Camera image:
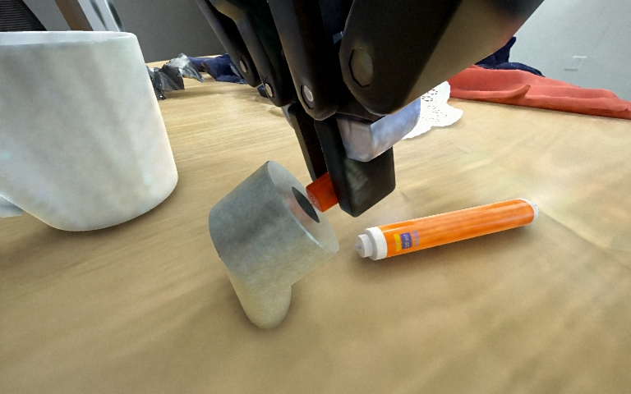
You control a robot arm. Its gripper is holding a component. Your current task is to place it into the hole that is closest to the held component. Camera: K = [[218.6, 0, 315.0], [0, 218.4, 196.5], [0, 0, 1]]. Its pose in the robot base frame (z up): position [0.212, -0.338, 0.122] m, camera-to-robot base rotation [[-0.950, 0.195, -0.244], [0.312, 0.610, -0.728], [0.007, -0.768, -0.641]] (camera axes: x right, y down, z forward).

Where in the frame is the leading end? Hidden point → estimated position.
[313, 200]

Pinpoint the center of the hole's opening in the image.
[305, 204]

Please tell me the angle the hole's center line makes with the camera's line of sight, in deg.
77°

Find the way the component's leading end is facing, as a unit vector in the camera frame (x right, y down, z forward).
[-0.81, 0.52, -0.26]

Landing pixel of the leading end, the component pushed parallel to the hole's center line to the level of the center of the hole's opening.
[306, 205]

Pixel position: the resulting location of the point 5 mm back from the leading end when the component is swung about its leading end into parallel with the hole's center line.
[324, 192]

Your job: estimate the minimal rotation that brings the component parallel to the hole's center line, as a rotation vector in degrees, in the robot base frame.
[-9, 20, -12]

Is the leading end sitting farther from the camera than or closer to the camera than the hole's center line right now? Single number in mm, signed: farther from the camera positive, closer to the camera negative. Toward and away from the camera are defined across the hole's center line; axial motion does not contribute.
0

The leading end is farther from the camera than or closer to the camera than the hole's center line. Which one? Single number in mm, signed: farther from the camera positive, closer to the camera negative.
0

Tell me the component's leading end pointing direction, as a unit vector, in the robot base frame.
[0.94, 0.25, -0.24]

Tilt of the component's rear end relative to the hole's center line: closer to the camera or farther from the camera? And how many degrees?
farther, 24°

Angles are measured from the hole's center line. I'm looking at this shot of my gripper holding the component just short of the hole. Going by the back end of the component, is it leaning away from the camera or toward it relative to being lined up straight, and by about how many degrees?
Away from the camera, 24°
